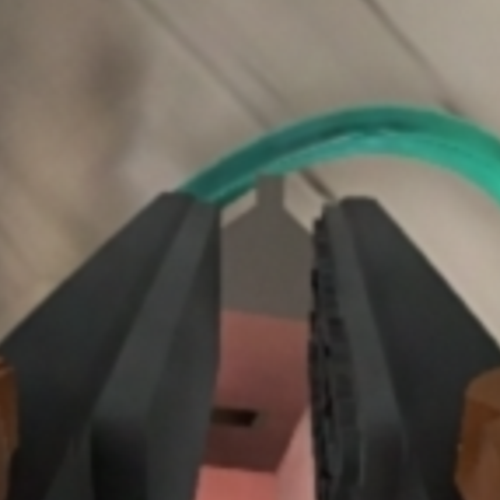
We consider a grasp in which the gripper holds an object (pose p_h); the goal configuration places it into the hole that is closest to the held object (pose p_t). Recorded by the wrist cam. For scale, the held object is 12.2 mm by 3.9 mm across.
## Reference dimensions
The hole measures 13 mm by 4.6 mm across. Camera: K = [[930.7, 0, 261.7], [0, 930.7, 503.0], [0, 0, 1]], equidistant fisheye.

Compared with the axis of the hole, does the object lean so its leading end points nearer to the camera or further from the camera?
further

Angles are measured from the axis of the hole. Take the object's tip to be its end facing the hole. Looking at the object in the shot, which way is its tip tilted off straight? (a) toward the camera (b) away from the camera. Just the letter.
b

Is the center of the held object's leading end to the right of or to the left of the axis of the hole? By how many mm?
7 mm right

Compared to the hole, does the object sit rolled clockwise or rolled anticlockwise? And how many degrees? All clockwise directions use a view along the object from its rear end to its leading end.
0°

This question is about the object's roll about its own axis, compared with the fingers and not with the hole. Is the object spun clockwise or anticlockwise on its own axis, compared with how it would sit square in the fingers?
clockwise

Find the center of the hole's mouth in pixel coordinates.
(203, 414)

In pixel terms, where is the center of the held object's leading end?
(264, 323)

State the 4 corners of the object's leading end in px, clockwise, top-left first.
(219, 308), (317, 322), (311, 340), (210, 325)

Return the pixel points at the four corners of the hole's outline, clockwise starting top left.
(159, 402), (259, 411), (250, 426), (148, 416)

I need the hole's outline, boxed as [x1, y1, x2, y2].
[148, 402, 259, 426]

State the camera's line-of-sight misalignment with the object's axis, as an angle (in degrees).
56

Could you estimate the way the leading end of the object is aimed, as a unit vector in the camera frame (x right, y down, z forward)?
[-0.02, 0.70, 0.71]

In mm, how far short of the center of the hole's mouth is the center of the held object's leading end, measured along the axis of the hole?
12 mm

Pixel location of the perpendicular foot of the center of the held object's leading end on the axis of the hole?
(201, 325)

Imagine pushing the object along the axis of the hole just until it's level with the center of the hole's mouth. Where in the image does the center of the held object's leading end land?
(263, 411)

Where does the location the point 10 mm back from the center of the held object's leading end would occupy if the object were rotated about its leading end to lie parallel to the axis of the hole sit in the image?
(264, 242)
